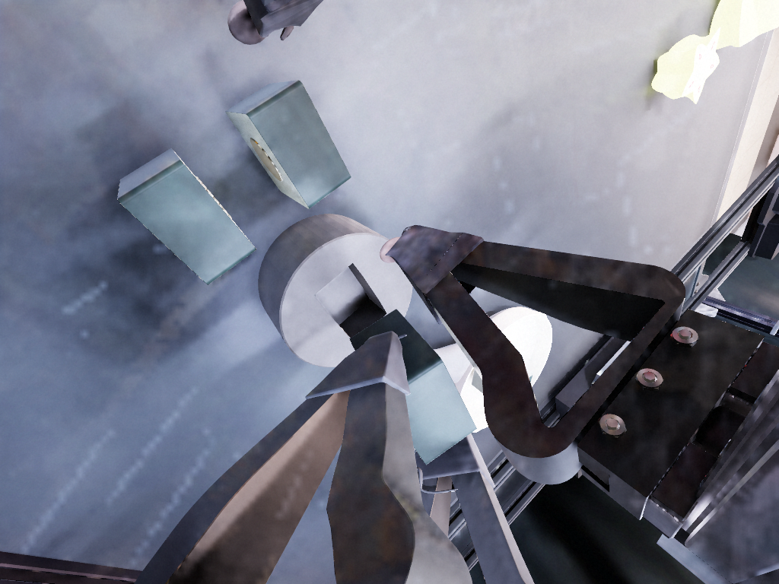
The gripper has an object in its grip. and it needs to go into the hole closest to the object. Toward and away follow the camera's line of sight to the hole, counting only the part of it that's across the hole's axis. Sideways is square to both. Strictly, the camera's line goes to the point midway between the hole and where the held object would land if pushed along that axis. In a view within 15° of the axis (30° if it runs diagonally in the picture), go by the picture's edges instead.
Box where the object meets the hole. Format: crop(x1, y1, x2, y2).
crop(240, 190, 540, 490)
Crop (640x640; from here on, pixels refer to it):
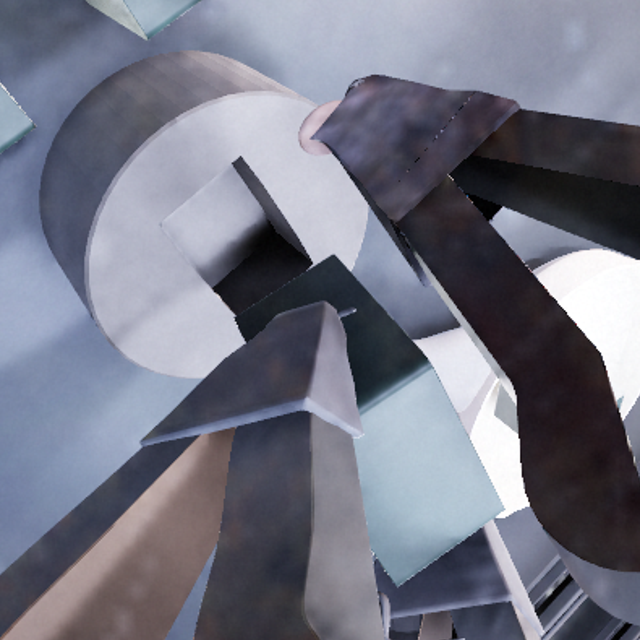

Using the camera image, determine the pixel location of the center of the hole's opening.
(243, 245)

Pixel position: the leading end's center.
(324, 352)

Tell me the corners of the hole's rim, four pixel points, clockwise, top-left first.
(157, 225), (242, 153), (315, 262), (243, 326)

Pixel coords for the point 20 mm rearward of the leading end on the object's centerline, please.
(367, 415)

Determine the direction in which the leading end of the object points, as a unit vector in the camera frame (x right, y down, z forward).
[-0.35, -0.36, 0.86]

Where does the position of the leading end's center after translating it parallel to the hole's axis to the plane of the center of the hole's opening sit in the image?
(233, 262)

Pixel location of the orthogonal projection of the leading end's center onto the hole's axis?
(336, 332)

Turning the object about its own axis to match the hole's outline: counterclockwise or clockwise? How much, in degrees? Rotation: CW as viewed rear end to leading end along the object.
5 deg counterclockwise

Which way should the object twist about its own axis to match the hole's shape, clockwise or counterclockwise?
counterclockwise

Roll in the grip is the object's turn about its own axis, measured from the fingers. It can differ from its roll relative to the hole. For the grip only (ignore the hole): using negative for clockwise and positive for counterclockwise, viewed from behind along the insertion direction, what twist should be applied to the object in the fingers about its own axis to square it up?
7°

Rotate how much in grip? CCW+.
+7°

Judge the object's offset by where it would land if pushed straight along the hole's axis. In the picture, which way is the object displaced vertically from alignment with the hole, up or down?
Down

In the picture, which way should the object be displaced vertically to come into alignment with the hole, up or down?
Up

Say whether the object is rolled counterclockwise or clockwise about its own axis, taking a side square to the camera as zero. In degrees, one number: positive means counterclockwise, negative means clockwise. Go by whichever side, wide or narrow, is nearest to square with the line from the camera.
-2

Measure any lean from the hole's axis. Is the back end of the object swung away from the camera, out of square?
No

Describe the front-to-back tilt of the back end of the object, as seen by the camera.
Leaning toward the camera
